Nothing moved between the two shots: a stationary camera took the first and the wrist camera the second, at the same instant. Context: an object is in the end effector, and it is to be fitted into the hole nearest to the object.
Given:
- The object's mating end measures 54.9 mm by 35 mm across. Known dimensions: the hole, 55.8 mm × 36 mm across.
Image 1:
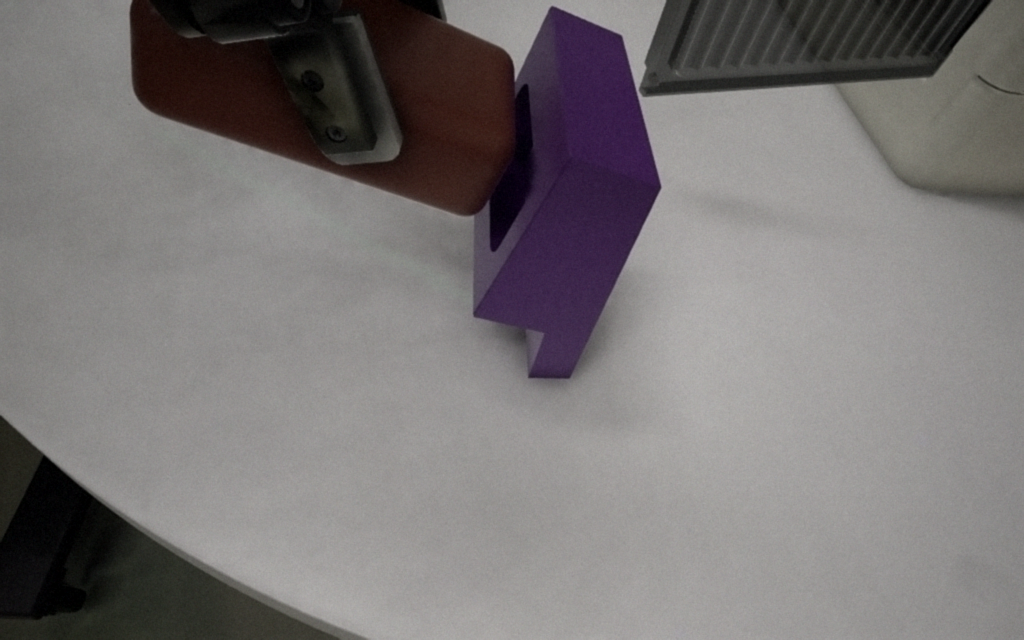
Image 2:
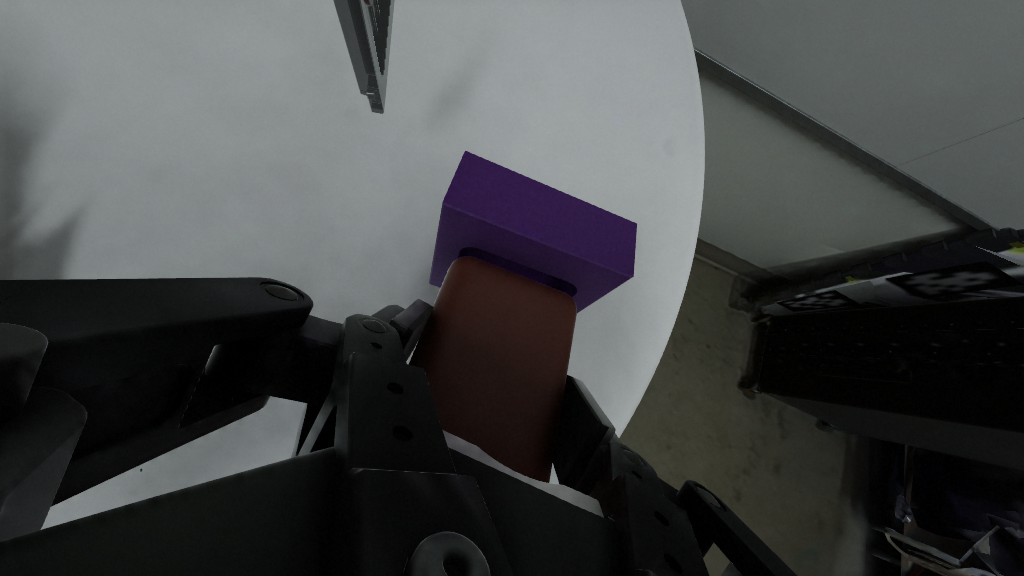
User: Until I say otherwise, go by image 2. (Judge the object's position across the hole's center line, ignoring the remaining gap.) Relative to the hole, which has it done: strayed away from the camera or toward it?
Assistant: toward

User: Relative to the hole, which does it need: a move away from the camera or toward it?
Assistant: away

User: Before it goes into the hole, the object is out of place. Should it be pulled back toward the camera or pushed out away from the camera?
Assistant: Pushed out

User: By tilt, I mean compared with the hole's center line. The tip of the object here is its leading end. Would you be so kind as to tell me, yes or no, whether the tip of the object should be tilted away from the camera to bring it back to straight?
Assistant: No
